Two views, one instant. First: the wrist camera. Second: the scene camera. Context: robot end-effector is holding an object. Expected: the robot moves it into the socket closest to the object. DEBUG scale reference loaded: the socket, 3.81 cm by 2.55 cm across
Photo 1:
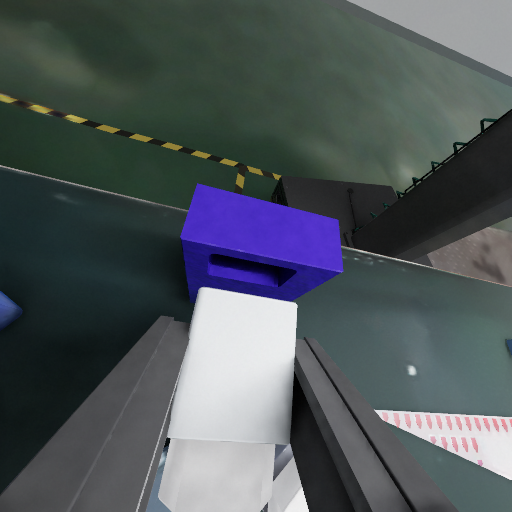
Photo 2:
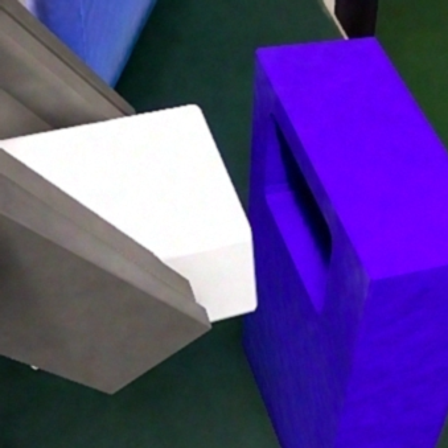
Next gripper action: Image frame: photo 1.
Tilt the object's rear end 5° towards the camera, pivoting on its leading end. Move the object 4.5 mm away from the camera. Then slide it straight in.
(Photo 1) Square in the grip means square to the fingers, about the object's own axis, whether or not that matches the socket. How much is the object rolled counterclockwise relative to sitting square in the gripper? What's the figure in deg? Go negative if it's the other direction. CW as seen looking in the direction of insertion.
0
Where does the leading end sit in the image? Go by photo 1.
x=245, y=299
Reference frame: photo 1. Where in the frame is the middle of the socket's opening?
x=249, y=272
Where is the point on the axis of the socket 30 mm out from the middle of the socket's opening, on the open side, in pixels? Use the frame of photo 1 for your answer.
x=240, y=342
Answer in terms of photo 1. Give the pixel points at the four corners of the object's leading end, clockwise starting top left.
x=199, y=285, x=300, y=302, x=278, y=309, x=200, y=296
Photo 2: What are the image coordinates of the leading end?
x=228, y=206
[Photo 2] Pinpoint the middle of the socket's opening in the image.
x=295, y=213
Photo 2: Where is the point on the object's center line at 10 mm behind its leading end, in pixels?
x=177, y=217
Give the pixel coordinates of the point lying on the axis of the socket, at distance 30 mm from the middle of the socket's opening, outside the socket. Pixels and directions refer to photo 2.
x=148, y=239
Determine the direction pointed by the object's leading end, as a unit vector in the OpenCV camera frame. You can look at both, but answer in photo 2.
[0.91, -0.26, 0.31]
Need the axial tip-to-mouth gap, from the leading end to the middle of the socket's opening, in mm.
14.0
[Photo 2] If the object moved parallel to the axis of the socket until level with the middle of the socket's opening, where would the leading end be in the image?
x=295, y=195
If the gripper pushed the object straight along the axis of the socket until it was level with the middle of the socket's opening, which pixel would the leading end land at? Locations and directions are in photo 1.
x=249, y=268
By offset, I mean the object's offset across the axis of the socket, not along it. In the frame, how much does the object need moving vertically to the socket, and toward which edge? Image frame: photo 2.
3.7 mm, toward the bottom edge
